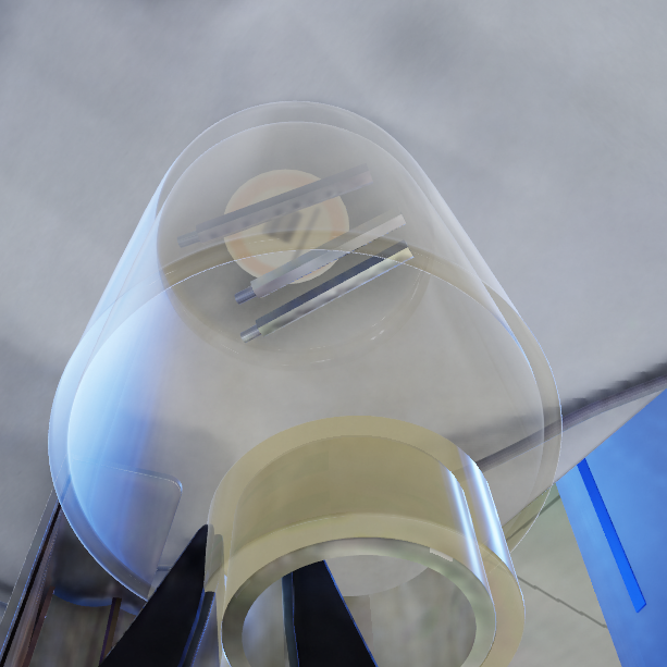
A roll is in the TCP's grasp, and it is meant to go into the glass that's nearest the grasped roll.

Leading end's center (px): (351, 527)
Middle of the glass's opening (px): (311, 464)
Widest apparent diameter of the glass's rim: 481 px
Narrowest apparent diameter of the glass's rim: 373 px
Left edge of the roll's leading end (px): (208, 538)
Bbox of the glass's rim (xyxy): [65, 251, 545, 627]
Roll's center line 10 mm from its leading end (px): (355, 586)
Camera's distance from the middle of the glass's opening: 11.8 cm
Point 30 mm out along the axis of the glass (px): (322, 638)
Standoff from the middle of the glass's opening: 11 mm
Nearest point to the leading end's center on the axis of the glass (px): (314, 515)
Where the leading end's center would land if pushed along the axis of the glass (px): (345, 476)
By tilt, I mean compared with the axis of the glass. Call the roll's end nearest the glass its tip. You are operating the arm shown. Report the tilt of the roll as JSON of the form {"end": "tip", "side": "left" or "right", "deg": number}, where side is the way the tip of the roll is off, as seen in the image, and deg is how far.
{"end": "tip", "side": "right", "deg": 2.1}
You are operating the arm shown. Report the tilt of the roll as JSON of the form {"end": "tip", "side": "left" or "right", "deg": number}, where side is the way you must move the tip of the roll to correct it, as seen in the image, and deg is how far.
{"end": "tip", "side": "left", "deg": 2.1}
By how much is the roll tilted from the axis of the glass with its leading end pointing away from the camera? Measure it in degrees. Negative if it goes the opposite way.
-1.1
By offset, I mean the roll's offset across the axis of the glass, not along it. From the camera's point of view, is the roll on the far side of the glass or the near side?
The far side
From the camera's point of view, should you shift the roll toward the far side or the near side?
The near side
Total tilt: 2.4 deg
